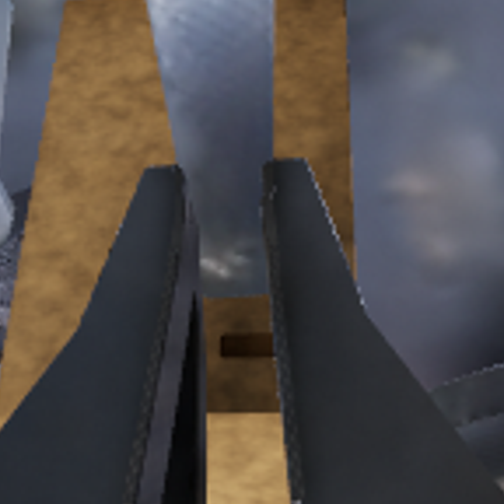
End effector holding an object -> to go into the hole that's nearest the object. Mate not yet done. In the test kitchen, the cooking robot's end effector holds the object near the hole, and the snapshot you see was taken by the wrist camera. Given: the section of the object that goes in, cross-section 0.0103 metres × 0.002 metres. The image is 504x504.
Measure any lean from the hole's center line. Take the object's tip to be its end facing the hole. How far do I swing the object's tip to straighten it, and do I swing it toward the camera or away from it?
5°, toward the camera
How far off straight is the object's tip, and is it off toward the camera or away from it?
5°, away from the camera
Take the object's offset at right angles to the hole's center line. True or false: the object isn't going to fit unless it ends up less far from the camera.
False
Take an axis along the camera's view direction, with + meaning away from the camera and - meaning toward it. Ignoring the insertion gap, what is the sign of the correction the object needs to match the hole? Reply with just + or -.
+
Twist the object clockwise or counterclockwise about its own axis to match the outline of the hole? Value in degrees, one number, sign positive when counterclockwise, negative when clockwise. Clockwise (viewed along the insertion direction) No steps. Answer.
-4
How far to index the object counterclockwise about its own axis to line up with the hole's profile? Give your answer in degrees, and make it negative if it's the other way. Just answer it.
-4
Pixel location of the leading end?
(238, 292)
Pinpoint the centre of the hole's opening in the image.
(264, 345)
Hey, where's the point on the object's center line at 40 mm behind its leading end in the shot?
(220, 77)
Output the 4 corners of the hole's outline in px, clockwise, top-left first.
(219, 334), (310, 332), (310, 357), (218, 358)
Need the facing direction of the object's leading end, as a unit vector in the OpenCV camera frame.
[0.09, 0.60, 0.79]
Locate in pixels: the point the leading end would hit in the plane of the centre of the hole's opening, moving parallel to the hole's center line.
(244, 357)
